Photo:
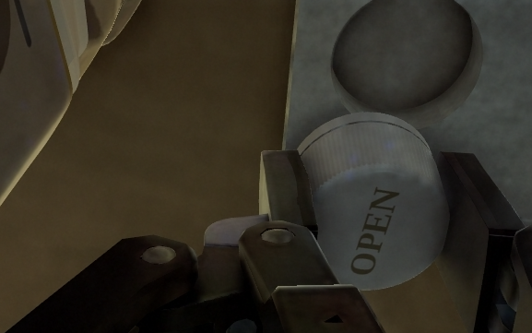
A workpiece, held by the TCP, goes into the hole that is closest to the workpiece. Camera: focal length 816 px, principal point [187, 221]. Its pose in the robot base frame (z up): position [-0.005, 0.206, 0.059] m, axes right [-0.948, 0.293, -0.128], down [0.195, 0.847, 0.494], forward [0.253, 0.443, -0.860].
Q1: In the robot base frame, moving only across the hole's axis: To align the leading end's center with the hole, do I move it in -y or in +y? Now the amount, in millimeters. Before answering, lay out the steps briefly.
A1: Move right ≈ 14.1 mm, along [-1.00, 0.00, 0.00]
Move away from the camera ≈ -17.8 mm, along [0.00, 1.00, 0.00]
y: 14.1 × 0.0 + -17.8 × 1.0 = -17.8 mm
Final answer: -y, 17.8 mm
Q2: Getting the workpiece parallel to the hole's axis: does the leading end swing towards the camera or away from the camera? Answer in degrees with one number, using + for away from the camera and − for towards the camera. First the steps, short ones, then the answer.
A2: If it were straight, the workpiece would be seen about 27° from end-on
It's seen about 31° from end-on
Its rear end leans 31 - 27 = 4° away from the camera, so its leading end points towards the camera
Final answer: 4
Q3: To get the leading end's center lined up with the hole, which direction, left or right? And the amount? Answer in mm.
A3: right, 14.1 mm
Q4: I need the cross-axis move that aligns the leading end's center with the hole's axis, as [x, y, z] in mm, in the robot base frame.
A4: [-14.2, -17.8, 0.0]
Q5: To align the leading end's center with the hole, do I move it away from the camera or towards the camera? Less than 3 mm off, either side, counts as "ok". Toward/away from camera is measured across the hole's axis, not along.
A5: towards
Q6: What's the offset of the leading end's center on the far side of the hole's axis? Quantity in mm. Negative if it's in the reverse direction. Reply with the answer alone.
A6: 17.8
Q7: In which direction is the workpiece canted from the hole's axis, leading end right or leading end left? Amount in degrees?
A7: left, 4°
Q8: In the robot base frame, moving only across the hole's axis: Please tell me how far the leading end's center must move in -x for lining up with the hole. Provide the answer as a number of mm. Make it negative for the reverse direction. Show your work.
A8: Move right ≈ 14.1 mm, along [-1.00, 0.00, 0.00]
Move away from the camera ≈ -17.8 mm, along [0.00, 1.00, 0.00]
x: 14.1 × -1.0 + -17.8 × 0.0 = -14.1 mm
Final answer: 14.1
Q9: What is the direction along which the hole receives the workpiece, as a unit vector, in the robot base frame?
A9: [0.00, 0.00, -1.00]
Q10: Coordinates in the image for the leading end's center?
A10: [359, 177]
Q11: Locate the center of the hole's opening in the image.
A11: [405, 63]
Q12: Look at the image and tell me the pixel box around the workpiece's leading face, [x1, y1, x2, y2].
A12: [287, 111, 433, 236]
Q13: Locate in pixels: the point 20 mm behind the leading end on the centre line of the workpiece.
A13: [373, 228]
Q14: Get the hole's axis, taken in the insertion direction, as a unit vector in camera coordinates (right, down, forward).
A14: [0.13, -0.49, 0.86]
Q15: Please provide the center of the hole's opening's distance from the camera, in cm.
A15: 18.6 cm
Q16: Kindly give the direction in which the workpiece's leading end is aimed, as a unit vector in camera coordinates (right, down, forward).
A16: [0.04, -0.55, 0.84]
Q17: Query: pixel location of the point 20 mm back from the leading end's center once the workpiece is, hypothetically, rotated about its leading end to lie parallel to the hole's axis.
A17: [365, 223]
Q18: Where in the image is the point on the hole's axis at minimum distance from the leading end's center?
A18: [412, 85]
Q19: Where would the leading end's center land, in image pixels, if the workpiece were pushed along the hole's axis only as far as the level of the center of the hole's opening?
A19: [356, 150]
